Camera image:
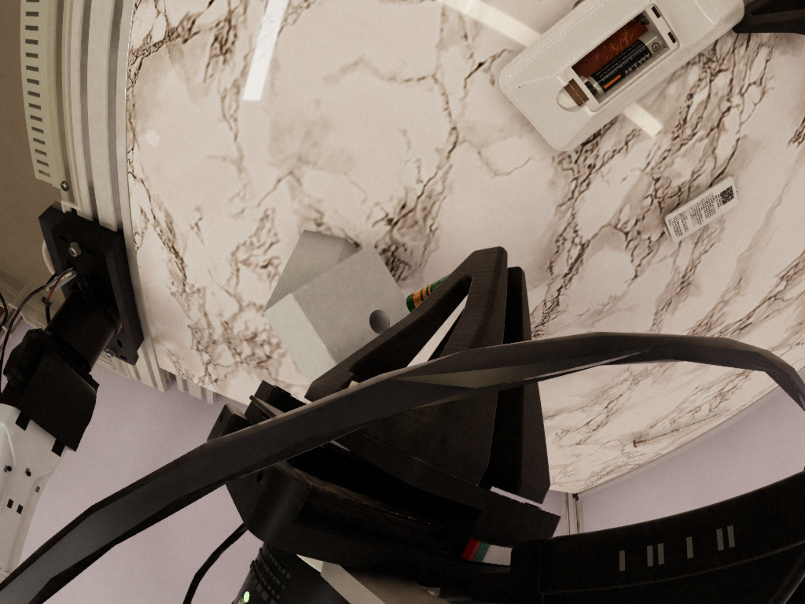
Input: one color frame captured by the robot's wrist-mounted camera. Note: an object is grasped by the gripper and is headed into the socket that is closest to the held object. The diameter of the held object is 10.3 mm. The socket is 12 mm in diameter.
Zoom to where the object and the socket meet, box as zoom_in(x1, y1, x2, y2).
zoom_in(340, 250, 440, 350)
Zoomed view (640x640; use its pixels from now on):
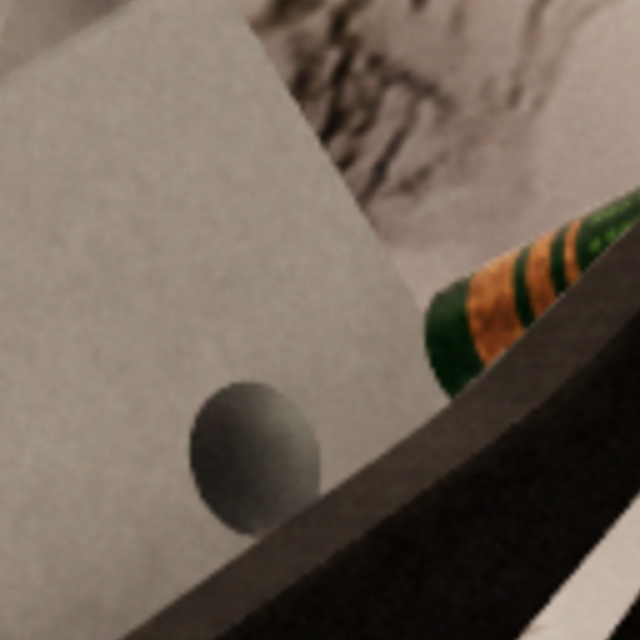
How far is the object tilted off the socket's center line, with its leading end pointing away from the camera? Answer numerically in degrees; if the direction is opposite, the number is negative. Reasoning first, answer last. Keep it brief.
If it were straight, the object would be seen about 41° from end-on
It's seen about 52° from end-on
Its back end leans 52 - 41 = 11° further from the camera, so its leading end points nearer to the camera
So: -11
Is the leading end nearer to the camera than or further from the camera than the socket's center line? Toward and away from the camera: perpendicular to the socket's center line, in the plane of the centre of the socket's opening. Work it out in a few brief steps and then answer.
Leading end at [466, 361], socket at [256, 459]
Gap along the axis ≈ 29.3 mm
Pushed straight in, it lands at [227, 446]
Its miss has a component of 22.8 px nearer to the camera
Scale that way ≈ 10.83 px/mm
Offset = 22.8 / 10.83 = 2.1 mm
So: Nearer
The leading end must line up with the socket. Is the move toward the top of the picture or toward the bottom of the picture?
Down
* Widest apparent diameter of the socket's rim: 159 px
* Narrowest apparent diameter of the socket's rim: 129 px
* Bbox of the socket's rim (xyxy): [188, 381, 321, 538]
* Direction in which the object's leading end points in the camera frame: [-0.69, 0.35, 0.63]
